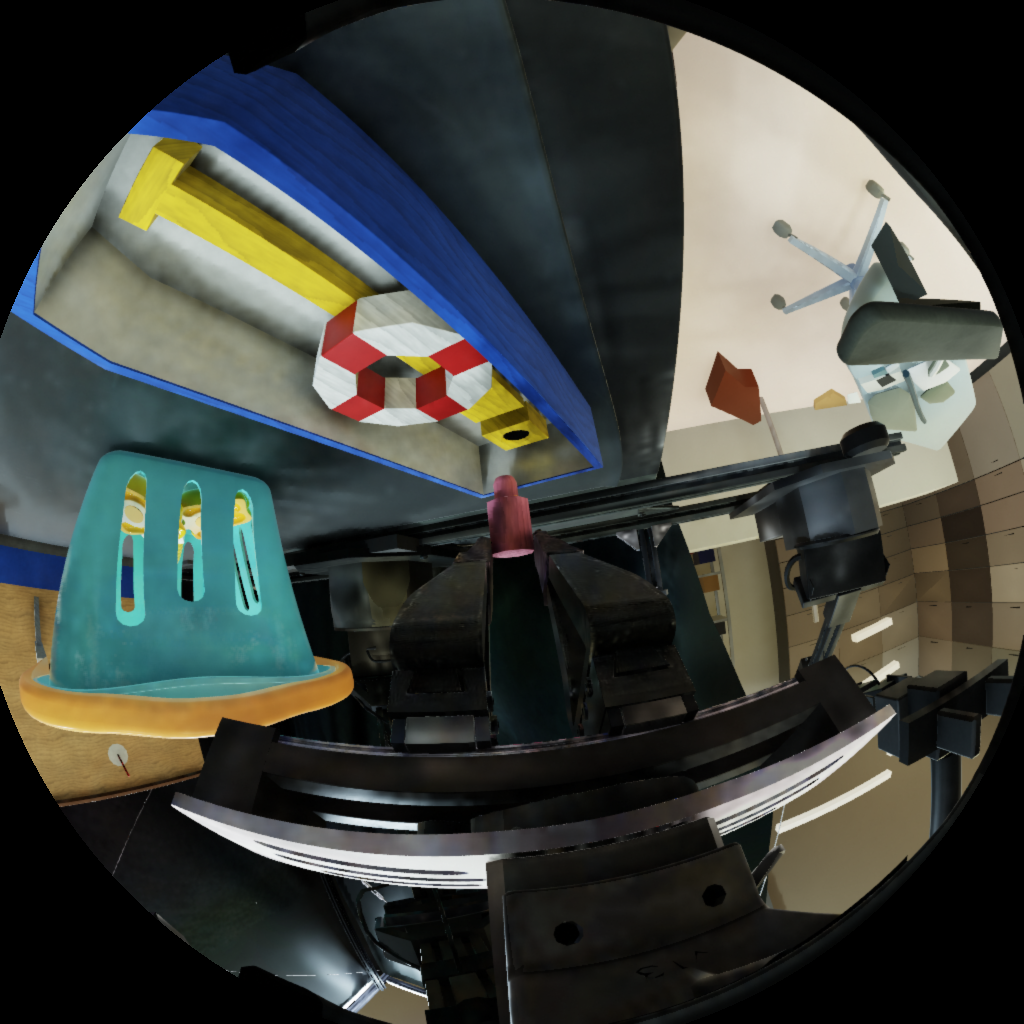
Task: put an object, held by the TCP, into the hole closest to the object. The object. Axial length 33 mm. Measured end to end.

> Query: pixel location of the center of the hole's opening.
(516, 436)
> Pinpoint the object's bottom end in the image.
(504, 478)
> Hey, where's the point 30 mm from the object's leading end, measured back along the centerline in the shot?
(512, 546)
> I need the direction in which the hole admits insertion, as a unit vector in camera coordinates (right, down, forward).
[-0.12, -0.97, 0.22]
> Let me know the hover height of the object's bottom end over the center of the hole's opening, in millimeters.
16.1 mm
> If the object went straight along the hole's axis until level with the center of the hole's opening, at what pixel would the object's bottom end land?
(500, 444)
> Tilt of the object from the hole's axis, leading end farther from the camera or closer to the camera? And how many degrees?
farther, 3.1 degrees
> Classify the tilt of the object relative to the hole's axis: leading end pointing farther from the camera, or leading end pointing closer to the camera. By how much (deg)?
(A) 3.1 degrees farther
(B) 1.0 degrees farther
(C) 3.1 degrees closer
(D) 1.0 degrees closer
A
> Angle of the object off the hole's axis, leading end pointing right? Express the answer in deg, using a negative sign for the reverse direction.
0.3
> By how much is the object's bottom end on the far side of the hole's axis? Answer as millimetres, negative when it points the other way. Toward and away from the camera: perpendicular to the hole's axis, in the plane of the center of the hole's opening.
5.5
